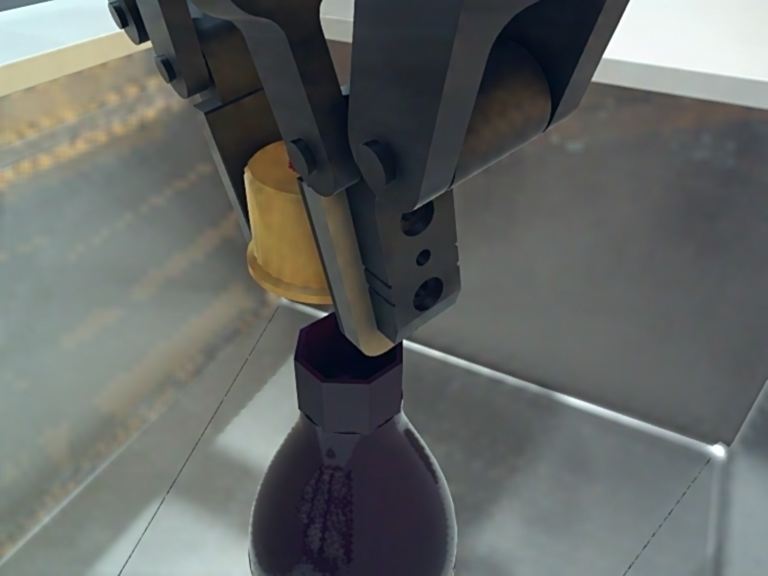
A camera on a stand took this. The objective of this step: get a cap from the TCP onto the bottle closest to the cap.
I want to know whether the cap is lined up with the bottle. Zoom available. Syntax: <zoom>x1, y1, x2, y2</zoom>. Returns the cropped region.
<zoom>190, 190, 450, 450</zoom>
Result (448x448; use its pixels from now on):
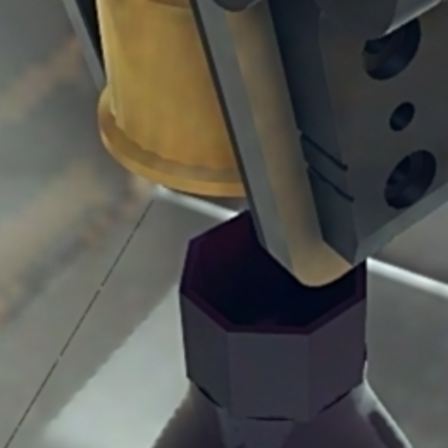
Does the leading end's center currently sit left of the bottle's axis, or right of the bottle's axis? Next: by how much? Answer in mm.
Left, 3.3 mm
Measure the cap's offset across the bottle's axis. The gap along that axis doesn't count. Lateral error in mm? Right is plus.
-3.3 mm
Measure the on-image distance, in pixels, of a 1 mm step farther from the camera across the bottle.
5.0
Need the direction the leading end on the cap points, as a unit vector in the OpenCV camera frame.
[-0.01, 0.82, 0.57]
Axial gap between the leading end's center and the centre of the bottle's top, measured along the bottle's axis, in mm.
25.9 mm
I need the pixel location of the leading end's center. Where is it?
(243, 112)
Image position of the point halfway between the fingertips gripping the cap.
(257, 109)
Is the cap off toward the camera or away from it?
toward
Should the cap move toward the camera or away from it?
away
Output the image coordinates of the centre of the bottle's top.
(274, 267)
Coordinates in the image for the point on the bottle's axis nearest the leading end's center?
(271, 103)
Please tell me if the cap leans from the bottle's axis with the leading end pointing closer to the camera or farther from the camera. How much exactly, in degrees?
Closer, 2 degrees
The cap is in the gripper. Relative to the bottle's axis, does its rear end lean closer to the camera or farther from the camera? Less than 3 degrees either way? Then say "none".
none
